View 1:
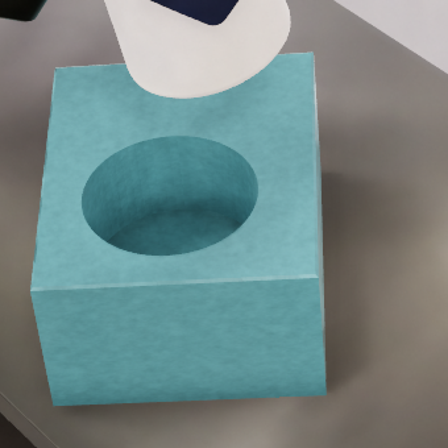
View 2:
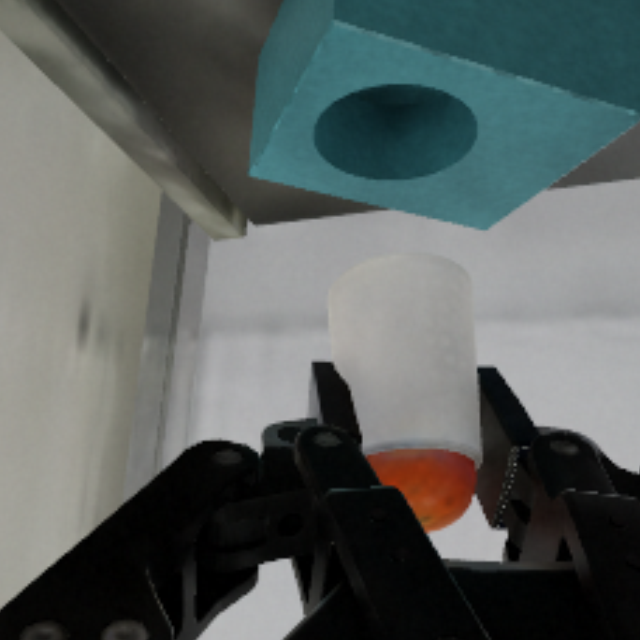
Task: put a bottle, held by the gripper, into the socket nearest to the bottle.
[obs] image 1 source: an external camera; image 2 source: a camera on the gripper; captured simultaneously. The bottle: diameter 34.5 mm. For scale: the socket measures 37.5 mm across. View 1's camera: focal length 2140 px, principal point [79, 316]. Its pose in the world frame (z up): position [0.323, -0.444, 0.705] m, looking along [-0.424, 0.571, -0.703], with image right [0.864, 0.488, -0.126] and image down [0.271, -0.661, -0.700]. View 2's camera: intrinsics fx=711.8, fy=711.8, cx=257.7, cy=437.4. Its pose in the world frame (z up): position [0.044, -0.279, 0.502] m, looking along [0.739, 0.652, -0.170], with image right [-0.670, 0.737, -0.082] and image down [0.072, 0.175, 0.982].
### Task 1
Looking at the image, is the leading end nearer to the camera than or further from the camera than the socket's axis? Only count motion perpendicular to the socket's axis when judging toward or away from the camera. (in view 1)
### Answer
Further

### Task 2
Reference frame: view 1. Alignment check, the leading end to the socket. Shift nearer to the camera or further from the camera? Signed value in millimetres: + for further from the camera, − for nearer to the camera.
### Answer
-8

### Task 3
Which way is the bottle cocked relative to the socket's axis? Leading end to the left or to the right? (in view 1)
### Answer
Right
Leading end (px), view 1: [210, 44]
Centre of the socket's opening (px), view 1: [169, 194]
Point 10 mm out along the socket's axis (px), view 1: [164, 158]
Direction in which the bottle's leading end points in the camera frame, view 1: [0.33, 0.68, 0.66]
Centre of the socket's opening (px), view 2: [393, 137]
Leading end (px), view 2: [398, 291]
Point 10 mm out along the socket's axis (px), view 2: [391, 177]
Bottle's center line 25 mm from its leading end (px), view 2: [404, 384]
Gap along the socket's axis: 32 mm
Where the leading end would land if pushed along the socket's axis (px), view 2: [405, 169]
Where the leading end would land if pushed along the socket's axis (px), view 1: [222, 163]

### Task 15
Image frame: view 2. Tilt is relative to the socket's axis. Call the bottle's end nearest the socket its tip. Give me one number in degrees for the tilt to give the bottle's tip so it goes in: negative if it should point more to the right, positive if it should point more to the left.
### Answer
-5.4°

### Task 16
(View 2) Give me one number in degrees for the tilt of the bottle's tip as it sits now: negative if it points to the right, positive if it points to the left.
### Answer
+5.4°
